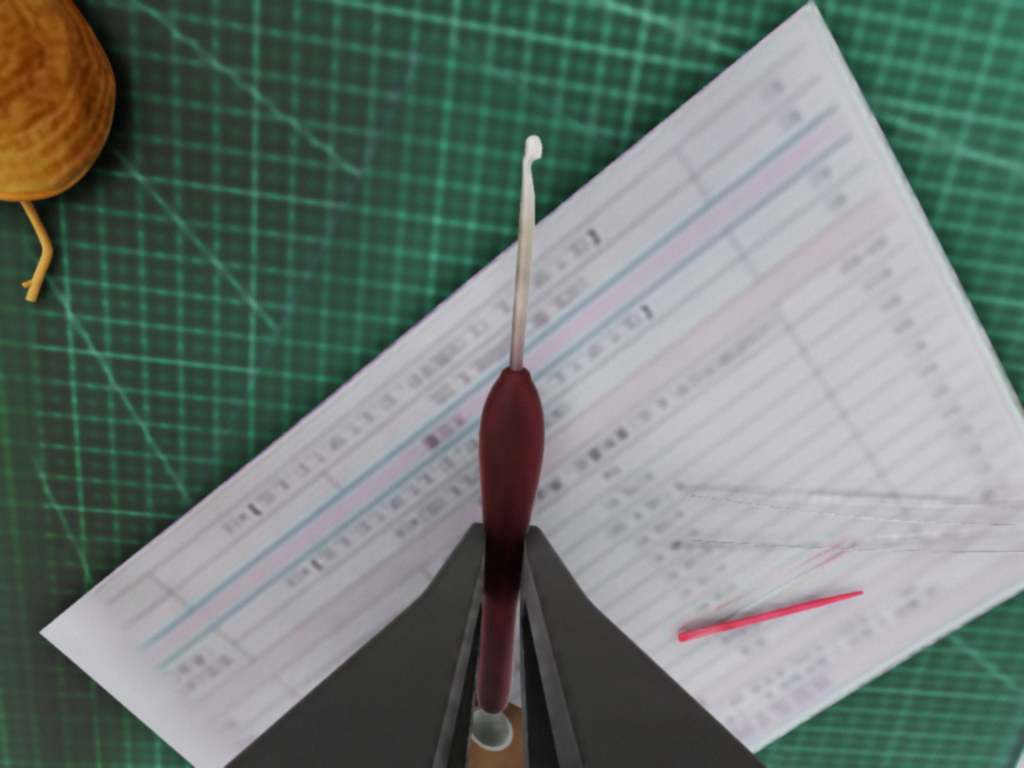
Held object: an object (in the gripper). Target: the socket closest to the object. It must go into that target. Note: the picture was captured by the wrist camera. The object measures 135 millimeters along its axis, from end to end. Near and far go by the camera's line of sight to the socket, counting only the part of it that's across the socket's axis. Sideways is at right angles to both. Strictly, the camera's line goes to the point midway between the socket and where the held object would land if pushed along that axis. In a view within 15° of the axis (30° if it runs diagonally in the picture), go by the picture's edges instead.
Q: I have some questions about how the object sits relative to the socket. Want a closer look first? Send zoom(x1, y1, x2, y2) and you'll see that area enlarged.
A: zoom(410, 600, 570, 760)
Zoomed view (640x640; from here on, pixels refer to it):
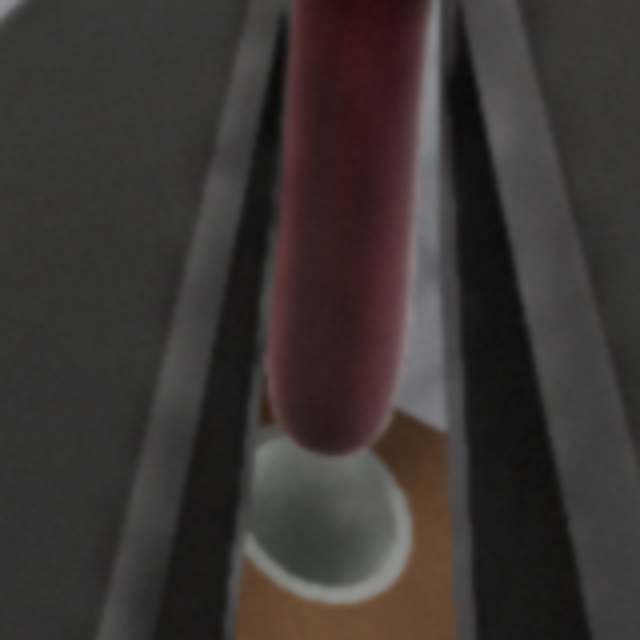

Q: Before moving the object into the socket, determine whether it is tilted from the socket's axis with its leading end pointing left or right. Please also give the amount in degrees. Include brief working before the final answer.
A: Leading end at [330, 426]
30 mm back along its center line: [351, 136]
If it were straight, that would be at [517, 163]
The difference has a component of 148.9 px left
At about 18.09 px/mm, that's 148.9 / 18.09 = 8.2 mm
Its back end leans asin(8.2 / 30) = 16° that way, so its leading end points right
=> Right, 16 degrees

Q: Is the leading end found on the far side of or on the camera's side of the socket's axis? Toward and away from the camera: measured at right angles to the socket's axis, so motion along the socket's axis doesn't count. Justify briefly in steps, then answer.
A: Leading end at [330, 426], socket at [318, 509]
Gap along the axis ≈ 0.9 mm
Pushed straight in, it lands at [325, 433]
Its miss has a component of 59.4 px away from the camera
Scale that way ≈ 14.61 px/mm
Offset = 59.4 / 14.61 = 4.1 mm
=> Far side

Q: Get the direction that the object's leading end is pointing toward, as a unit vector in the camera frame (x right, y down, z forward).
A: [-0.06, 0.86, 0.50]

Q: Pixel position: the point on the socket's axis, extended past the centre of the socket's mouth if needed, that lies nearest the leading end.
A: [323, 502]
